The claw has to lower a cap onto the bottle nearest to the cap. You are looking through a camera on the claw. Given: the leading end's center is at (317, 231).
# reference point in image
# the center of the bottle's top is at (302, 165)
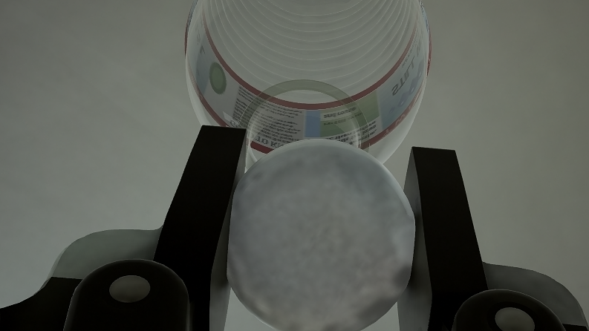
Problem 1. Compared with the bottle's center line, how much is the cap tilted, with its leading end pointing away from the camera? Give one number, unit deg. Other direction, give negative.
24

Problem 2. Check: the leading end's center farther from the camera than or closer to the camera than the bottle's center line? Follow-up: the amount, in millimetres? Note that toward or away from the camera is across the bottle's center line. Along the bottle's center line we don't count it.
9.5 mm closer

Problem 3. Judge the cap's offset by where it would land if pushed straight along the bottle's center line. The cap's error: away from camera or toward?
Toward the camera.
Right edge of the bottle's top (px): (359, 167)
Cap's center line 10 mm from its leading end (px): (319, 244)
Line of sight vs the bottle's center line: 30 degrees
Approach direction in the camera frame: [0.00, -0.49, 0.87]
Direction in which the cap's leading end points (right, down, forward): [-0.03, -0.09, 1.00]
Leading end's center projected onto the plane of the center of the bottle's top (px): (319, 123)
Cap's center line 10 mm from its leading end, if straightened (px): (317, 271)
